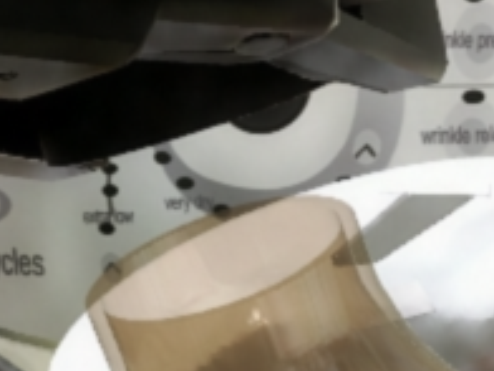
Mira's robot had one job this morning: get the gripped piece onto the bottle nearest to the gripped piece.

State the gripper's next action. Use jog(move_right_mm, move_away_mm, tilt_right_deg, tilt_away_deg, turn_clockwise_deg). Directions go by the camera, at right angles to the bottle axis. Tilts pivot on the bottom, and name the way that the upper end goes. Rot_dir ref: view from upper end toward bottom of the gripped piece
jog(-2.4, -10.7, -2, -12, 0)
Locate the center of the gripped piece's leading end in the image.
[198, 119]
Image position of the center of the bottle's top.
[218, 257]
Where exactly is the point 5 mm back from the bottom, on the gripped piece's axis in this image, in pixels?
[182, 68]
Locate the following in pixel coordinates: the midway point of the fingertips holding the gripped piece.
[233, 42]
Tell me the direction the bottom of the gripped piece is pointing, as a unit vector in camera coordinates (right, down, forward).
[0.31, 0.94, 0.15]
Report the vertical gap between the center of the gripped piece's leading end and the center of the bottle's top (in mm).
10.0 mm
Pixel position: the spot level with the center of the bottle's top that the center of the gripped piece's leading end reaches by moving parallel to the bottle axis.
[230, 213]
